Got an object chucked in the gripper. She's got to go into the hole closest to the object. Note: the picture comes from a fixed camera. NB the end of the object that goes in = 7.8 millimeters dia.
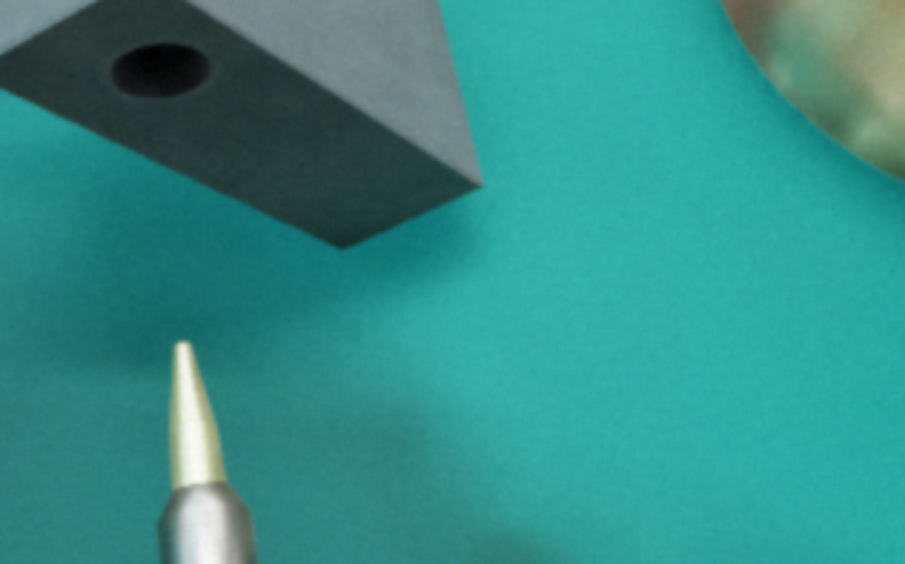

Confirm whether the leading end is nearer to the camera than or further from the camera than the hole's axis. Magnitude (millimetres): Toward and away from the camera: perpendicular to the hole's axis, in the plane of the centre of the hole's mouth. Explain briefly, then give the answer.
Leading end at (181, 341), hole at (160, 71)
Gap along the axis ≈ 26.4 mm
Pushed straight in, it lands at (145, 85)
Its miss has a component of 12.2 px further from the camera
Scale that way ≈ 5.82 px/mm
Offset = 12.2 / 5.82 = 2.1 mm
Answer: Further, 2.1 mm
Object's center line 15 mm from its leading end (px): (202, 506)
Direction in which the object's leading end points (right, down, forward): [-0.22, -0.88, 0.42]
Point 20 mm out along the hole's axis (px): (189, 262)
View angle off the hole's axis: 57°
